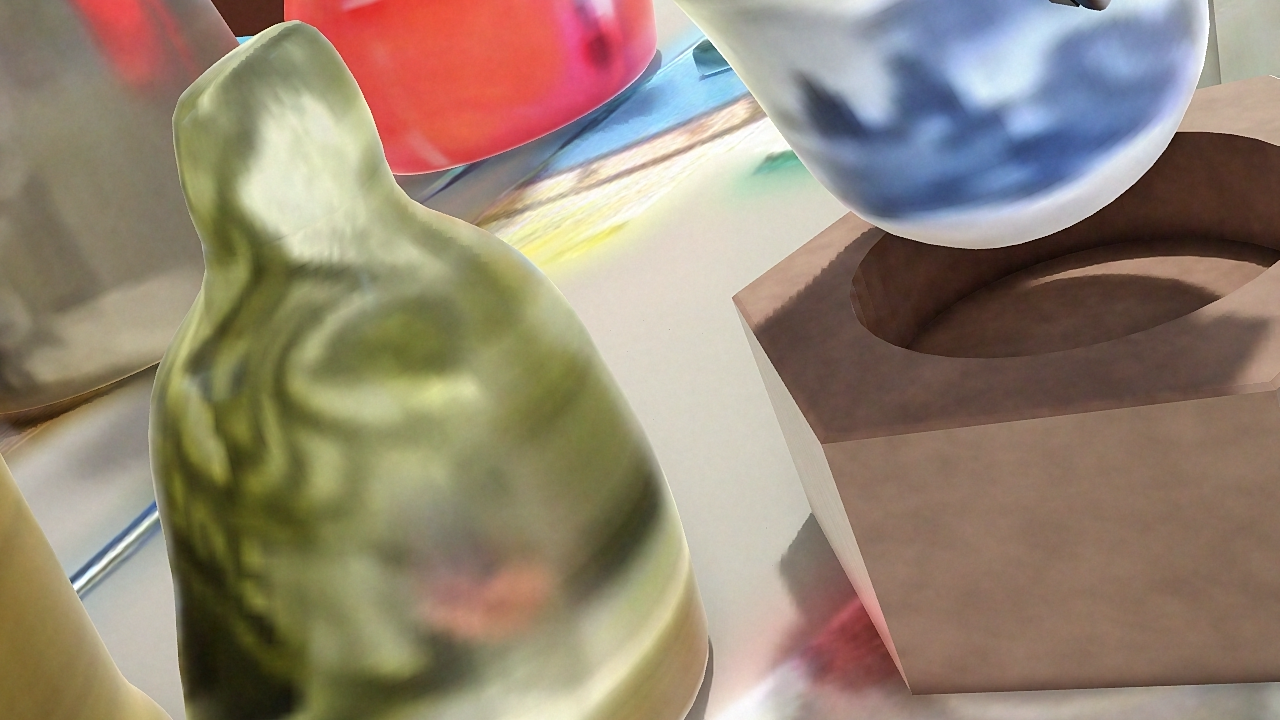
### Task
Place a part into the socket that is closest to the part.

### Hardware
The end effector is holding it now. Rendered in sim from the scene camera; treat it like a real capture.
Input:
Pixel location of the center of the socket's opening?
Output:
(1070, 234)
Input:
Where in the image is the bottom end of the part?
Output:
(1041, 145)
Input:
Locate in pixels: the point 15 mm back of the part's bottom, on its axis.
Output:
(997, 68)
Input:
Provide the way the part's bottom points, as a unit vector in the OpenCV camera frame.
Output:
[0.55, 0.63, 0.55]
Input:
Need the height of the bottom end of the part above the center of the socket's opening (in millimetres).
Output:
8.1
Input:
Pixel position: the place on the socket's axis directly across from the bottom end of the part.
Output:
(1057, 182)
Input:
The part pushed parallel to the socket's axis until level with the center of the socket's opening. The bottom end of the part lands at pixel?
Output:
(1054, 196)
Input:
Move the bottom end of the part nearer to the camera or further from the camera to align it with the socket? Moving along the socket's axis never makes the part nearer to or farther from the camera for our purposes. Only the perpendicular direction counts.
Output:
Nearer
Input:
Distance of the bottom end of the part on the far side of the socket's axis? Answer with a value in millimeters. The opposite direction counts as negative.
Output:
14.2
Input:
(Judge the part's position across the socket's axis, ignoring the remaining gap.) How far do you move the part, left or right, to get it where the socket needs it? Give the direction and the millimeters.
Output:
0.8 mm right
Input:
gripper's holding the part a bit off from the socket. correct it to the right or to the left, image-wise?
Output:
to the right
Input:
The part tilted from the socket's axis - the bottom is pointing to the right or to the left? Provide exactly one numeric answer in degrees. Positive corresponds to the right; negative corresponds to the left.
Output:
11
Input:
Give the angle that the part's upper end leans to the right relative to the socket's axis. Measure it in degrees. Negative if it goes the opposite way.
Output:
-11
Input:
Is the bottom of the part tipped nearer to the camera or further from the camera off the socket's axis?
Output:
Further
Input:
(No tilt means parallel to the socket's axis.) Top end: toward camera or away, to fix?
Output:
away
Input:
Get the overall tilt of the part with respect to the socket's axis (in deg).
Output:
19
